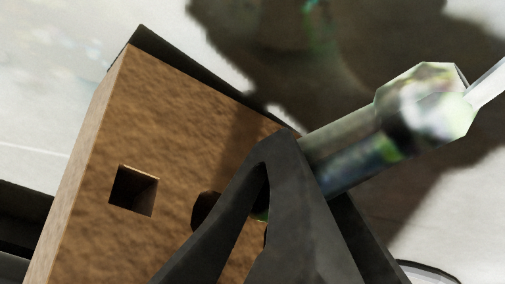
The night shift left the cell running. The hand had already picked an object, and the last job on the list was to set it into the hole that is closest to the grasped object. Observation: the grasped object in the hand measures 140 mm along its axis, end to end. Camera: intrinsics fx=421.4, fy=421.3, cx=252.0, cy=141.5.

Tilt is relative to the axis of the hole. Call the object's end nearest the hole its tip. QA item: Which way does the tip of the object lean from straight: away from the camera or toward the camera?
The tip leans 9.9° toward the camera.

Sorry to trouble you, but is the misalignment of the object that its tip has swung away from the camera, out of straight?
No

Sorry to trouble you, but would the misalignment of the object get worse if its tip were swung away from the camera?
No

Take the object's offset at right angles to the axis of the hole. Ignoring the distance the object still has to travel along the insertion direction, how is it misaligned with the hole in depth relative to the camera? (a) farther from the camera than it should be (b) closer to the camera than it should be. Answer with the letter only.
a

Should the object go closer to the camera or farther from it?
Closer
